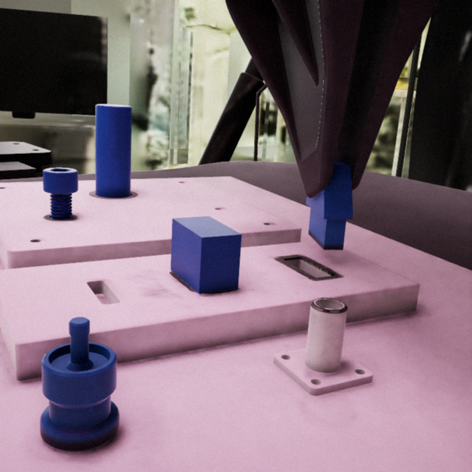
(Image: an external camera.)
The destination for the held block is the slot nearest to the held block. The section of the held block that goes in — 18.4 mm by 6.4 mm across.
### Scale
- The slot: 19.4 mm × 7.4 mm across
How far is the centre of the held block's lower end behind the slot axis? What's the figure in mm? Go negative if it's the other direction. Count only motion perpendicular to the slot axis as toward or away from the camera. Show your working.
Bottom at [324, 241], slot at [307, 266]
Gap along the axis ≈ 5.6 mm
Pushed straight in, it lands at [323, 257]
Its miss has a component of 10.7 px away from the viewer
Scale that way ≈ 0.91 px/mm
Offset = 10.7 / 0.91 = 11.8 mm
Final answer: 11.8
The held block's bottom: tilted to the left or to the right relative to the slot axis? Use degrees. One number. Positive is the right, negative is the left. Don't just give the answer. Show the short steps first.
Bottom at [324, 241]
20 mm back along its center line: [330, 182]
If it were straight, that would be at [331, 182]
The difference has a component of 0.5 px to the left
At about 3.13 px/mm, that's 0.5 / 3.13 = 0.2 mm
Its tail end leans asin(0.2 / 20) = 1° that way, so its bottom points to the right
Final answer: 1
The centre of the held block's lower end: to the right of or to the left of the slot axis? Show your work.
Bottom at [324, 241], slot at [307, 266]
Gap along the axis ≈ 5.6 mm
Pushed straight in, it lands at [323, 257]
Its miss has a component of 14.3 px to the right
Scale that way ≈ 3.09 px/mm
Offset = 14.3 / 3.09 = 4.6 mm
Final answer: Right
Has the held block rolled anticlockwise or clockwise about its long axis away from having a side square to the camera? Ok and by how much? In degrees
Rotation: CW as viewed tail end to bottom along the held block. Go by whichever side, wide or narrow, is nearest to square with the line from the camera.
19 deg anticlockwise
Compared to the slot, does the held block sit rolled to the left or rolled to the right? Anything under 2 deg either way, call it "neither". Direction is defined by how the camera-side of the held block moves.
Left
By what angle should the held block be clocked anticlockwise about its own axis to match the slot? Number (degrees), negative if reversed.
19
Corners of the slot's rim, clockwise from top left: [281, 258], [300, 256], [335, 275], [316, 278]
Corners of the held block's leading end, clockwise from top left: [308, 233], [326, 234], [343, 249], [323, 249]
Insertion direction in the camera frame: [-0.06, 0.96, 0.27]
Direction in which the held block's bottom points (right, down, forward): [-0.05, 0.96, 0.27]
